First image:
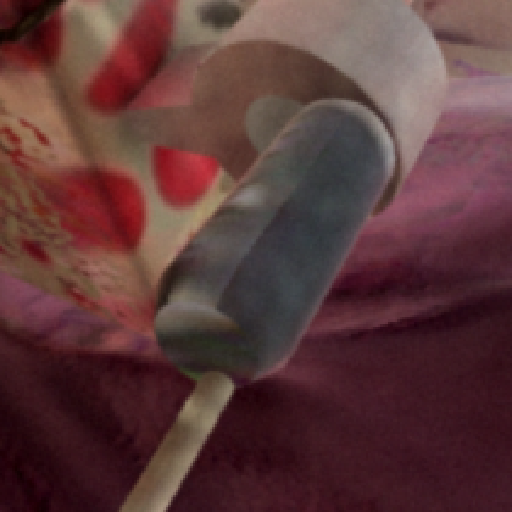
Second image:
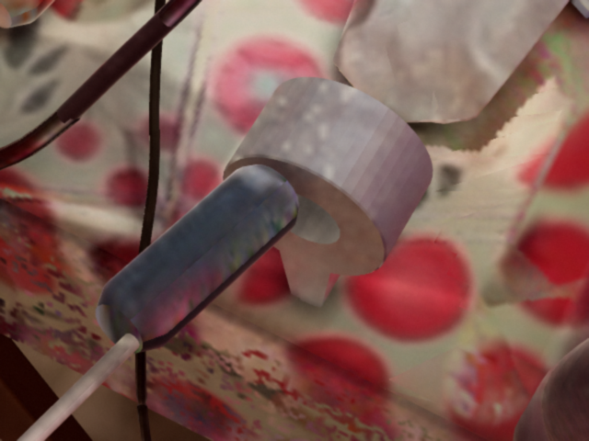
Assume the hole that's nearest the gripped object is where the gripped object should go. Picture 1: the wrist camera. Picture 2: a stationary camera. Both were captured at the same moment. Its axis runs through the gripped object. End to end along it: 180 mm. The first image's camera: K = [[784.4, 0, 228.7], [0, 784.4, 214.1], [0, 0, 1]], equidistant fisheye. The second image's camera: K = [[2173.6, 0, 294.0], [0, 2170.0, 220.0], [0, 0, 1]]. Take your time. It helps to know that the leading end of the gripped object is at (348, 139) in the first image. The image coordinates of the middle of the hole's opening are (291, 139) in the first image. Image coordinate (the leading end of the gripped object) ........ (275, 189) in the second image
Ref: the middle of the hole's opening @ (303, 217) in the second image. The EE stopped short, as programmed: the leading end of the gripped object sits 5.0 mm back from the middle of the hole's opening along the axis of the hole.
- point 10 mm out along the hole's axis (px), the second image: (286, 244)
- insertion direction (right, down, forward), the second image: [0.47, -0.76, 0.46]
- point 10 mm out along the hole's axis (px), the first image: (269, 168)
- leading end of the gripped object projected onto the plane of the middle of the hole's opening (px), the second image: (284, 175)
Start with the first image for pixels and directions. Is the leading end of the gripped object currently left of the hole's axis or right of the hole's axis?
right
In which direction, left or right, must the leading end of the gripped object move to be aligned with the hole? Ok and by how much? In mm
9.7 mm left
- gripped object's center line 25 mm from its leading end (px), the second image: (217, 243)
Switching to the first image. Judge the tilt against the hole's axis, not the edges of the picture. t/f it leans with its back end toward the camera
true
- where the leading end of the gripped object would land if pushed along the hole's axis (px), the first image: (358, 124)
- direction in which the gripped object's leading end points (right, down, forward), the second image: [0.62, -0.58, 0.53]
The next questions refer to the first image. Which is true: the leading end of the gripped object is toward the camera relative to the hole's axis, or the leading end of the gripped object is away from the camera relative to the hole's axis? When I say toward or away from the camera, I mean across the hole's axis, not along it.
toward
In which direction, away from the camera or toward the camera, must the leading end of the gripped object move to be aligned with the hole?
away
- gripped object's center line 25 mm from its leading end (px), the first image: (305, 206)
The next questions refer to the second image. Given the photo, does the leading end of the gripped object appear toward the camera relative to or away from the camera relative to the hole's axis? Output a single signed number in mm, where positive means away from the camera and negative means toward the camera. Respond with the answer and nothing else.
-15.4
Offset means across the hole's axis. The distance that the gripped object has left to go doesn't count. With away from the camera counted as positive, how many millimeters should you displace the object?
15.4 mm
